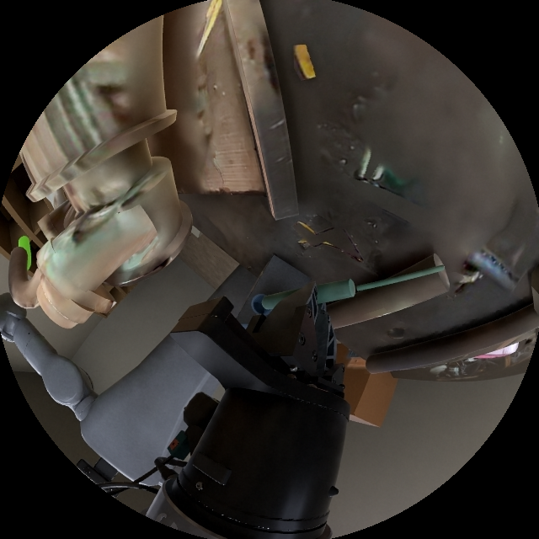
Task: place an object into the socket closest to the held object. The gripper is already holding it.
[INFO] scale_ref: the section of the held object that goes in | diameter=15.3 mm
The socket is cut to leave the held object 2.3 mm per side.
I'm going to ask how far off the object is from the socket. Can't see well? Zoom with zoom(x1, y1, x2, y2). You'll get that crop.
zoom(230, 250, 330, 350)
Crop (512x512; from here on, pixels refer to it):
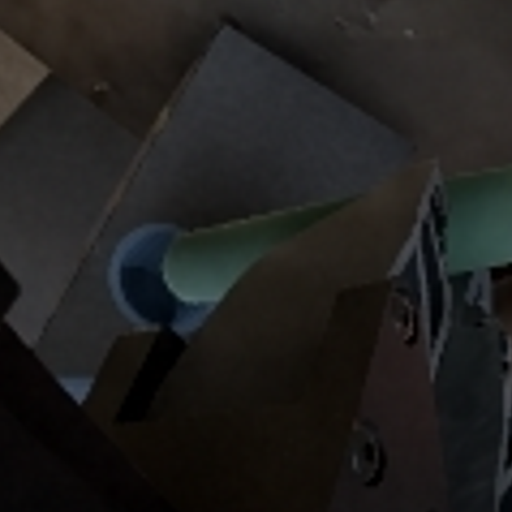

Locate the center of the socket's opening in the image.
(166, 278)

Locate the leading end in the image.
(176, 270)

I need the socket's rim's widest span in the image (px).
98 px

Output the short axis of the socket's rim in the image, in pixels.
89 px

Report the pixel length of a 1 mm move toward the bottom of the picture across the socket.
4.7

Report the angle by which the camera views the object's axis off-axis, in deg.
48°

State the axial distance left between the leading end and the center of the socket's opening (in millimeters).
5.2 mm

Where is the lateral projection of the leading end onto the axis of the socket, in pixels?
(173, 272)

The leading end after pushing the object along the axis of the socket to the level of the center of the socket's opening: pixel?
(168, 276)

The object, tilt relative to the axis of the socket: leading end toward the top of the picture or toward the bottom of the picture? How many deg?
up, 4°

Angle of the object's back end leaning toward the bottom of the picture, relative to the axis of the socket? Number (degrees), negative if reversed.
4

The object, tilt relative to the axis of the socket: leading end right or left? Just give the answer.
left

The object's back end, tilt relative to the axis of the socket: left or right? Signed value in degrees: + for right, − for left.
30

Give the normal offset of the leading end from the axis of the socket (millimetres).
0.7 mm
